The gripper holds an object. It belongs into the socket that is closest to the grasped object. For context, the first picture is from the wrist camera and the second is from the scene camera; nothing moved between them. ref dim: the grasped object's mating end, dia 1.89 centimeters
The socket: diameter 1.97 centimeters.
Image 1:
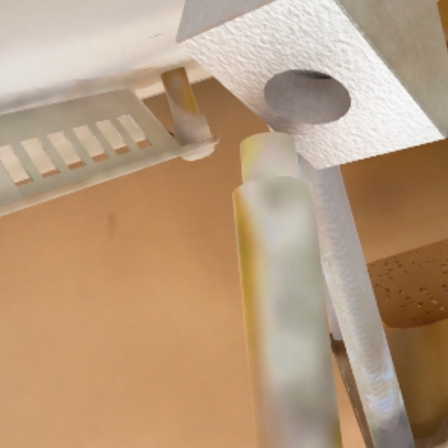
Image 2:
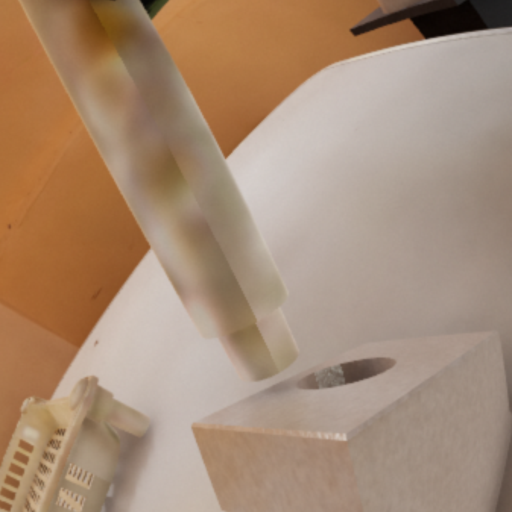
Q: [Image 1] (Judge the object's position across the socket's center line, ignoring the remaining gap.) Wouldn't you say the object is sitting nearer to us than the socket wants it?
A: No

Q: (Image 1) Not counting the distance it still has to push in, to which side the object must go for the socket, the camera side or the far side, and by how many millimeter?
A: To the camera side, 13.9 mm.

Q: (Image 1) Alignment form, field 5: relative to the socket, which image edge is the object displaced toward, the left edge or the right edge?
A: Left edge

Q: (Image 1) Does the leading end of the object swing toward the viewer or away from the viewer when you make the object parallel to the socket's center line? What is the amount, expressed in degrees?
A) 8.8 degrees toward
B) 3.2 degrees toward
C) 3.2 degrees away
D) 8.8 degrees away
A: D

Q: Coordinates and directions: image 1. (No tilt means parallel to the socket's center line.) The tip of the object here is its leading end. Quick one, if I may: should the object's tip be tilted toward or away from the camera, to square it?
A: Away
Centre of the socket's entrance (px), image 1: (307, 98)
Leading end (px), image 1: (267, 143)
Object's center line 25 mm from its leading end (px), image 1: (277, 244)
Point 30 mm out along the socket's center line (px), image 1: (287, 217)
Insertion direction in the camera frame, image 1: [0.16, -0.93, 0.34]
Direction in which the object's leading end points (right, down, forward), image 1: [-0.10, -0.98, 0.17]
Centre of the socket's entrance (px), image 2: (345, 372)
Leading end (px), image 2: (269, 363)
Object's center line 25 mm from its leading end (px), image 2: (213, 254)
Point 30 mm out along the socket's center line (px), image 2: (303, 219)
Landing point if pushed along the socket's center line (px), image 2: (275, 384)
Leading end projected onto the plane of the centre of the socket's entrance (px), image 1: (270, 127)
